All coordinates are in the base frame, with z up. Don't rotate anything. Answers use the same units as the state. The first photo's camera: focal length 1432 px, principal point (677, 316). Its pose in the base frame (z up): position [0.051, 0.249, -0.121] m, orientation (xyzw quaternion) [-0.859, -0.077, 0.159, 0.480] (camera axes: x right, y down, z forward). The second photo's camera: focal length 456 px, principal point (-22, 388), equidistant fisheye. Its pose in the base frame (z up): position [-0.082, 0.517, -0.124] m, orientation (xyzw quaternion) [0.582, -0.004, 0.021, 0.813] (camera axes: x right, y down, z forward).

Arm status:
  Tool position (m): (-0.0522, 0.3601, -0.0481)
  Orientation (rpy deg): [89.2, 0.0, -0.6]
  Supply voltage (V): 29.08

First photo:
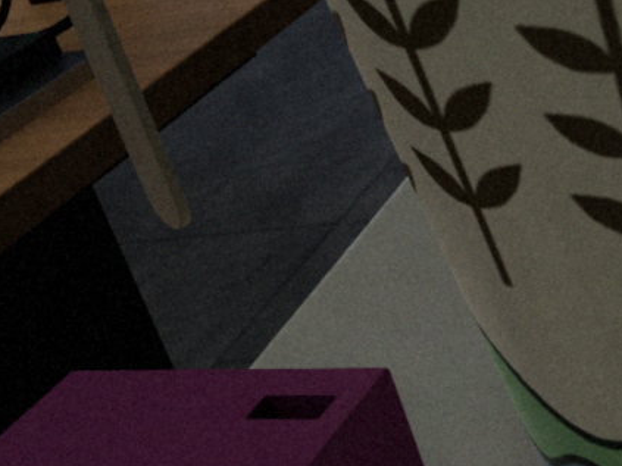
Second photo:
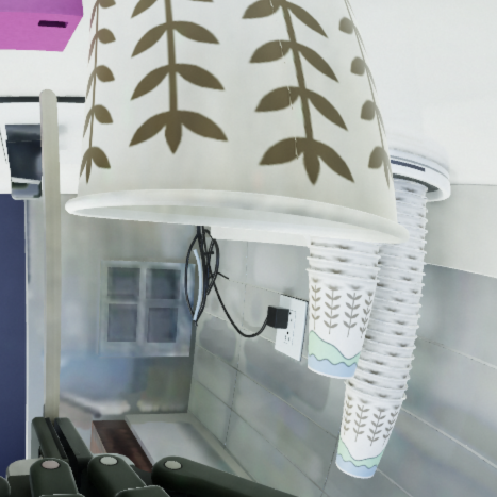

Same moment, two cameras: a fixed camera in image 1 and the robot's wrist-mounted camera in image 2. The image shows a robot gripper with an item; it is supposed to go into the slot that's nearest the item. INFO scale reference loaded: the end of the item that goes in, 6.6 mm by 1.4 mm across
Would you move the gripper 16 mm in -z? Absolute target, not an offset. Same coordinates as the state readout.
(-0.0522, 0.3601, -0.0641)
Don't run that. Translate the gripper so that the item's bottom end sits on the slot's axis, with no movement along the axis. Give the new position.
(-0.0495, 0.3626, -0.0481)
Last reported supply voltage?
29.08 V
